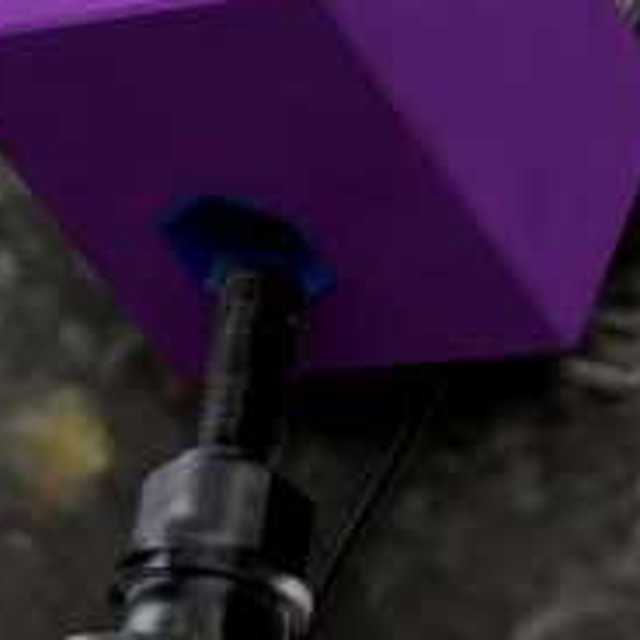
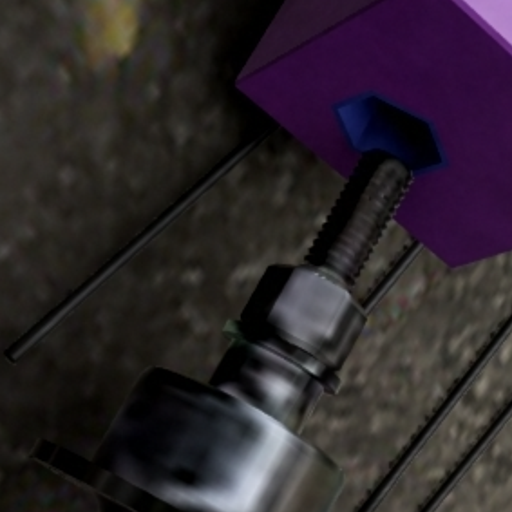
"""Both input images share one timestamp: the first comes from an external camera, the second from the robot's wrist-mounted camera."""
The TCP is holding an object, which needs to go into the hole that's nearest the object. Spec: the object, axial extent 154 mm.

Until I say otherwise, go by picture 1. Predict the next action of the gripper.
Swing the object's rear end 13.5° left and 5.6° towards the camera, pivoting on its leading end. Move the object 2 mm left and 1 mm away from the camera. Then slide it straight in.
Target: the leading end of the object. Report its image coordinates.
(265, 280)
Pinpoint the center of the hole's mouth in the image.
(246, 255)
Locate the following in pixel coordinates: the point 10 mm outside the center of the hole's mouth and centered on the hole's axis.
(203, 345)
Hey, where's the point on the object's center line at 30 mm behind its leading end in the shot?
(209, 606)
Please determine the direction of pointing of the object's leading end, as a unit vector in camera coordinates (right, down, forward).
[0.14, -0.86, 0.50]
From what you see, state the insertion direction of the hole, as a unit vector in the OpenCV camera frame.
[0.33, -0.73, 0.60]
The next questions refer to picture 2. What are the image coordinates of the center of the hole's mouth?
(389, 135)
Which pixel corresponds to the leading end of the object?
(390, 161)
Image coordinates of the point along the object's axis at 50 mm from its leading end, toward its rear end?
(201, 502)
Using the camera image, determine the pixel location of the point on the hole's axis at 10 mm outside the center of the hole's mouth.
(357, 194)
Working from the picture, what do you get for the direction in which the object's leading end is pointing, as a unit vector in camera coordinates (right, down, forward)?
[0.48, -0.86, 0.19]
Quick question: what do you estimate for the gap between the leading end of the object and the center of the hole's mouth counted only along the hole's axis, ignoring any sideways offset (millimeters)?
2 mm
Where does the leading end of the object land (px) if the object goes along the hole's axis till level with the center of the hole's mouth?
(397, 148)
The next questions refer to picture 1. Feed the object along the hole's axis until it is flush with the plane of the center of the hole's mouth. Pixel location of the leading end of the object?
(274, 262)
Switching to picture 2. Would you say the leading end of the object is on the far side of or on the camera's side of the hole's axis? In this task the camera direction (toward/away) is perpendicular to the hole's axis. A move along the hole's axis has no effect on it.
far side
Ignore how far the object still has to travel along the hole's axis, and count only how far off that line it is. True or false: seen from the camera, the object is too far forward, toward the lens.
False
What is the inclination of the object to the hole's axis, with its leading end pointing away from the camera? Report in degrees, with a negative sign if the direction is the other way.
-14.6
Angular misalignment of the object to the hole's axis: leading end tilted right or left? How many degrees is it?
right, 0.4°
